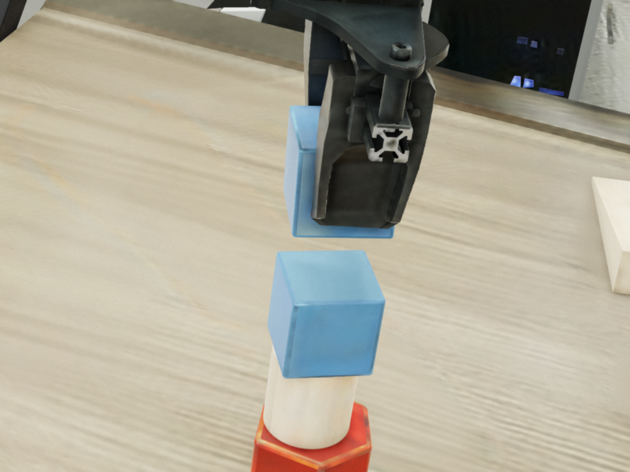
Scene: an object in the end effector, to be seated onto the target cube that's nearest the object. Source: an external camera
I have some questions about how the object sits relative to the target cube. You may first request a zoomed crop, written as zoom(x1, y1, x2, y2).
zoom(230, 140, 450, 360)
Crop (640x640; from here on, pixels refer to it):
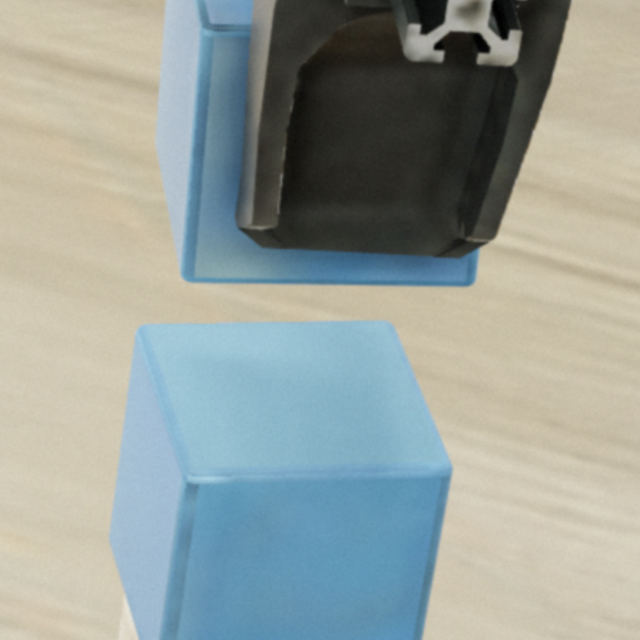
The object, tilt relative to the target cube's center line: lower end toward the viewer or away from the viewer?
Toward
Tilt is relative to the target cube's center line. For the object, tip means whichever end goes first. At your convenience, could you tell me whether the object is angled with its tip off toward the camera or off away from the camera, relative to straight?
Toward
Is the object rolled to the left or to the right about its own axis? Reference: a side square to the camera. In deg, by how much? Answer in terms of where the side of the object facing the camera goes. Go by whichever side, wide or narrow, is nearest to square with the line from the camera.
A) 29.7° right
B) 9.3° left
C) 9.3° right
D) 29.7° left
C
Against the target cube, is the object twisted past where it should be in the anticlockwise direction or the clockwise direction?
clockwise
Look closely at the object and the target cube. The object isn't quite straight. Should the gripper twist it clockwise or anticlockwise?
anticlockwise
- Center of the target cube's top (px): [293, 392]
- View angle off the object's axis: 60.8°
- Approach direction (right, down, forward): [-0.12, 0.83, 0.54]
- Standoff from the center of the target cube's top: 25 mm
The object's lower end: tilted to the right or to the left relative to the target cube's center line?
Right
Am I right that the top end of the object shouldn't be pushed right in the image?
No
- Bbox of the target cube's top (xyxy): [132, 314, 458, 476]
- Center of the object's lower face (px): [311, 214]
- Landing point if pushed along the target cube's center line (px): [281, 411]
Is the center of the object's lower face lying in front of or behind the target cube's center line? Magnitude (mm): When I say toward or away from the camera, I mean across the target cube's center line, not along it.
In front, 4 mm
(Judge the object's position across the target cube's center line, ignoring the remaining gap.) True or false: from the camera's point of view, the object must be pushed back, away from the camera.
True
